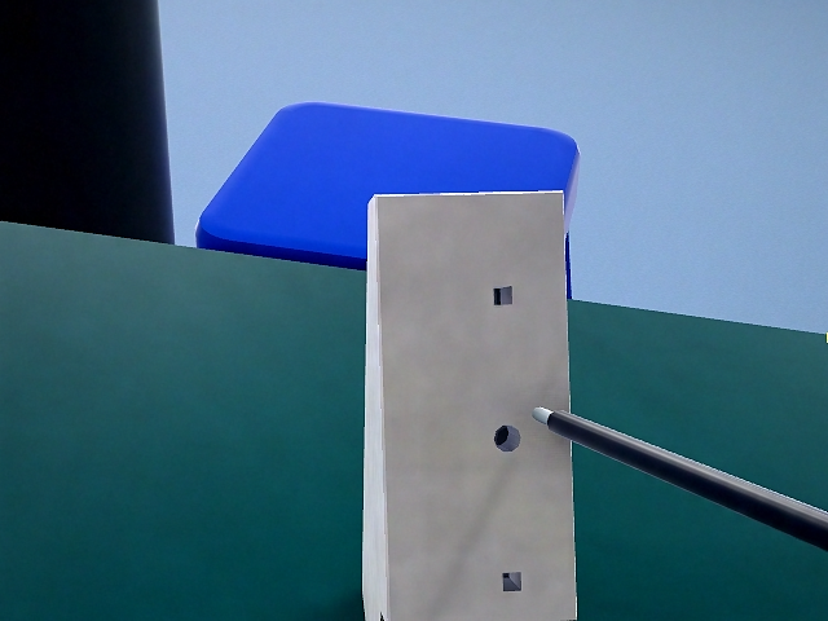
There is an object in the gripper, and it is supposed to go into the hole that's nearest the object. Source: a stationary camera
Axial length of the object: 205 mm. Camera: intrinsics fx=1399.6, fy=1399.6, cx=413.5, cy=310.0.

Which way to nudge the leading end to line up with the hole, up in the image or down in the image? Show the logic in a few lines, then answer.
Leading end at (538, 413), hole at (507, 438)
Gap along the axis ≈ 2.6 mm
Pushed straight in, it lands at (535, 412)
Its miss has a component of 25.6 px up in the image
Scale that way ≈ 5.61 px/mm
Offset = 25.6 / 5.61 = 4.6 mm
=> down
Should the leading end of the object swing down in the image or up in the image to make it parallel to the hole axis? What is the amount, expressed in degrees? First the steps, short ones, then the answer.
Leading end at (538, 413)
50 mm back along its center line: (658, 463)
If it were straight, that would be at (604, 434)
The difference has a component of 29.6 px down in the image
At about 7.07 px/mm, that's 29.6 / 7.07 = 4.2 mm
Its rear end leans asin(4.2 / 50) = 5° that way, so its leading end points up in the image
=> 5° down
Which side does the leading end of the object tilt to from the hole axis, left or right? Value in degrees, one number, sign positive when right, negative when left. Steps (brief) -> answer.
Leading end at (538, 413)
50 mm back along its center line: (658, 463)
If it were straight, that would be at (604, 434)
The difference has a component of 55.2 px right
At about 6.92 px/mm, that's 55.2 / 6.92 = 8.0 mm
Its rear end leans asin(8.0 / 50) = 9° that way, so its leading end points left
=> -9
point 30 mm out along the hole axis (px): (538, 453)
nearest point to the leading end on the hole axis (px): (509, 439)
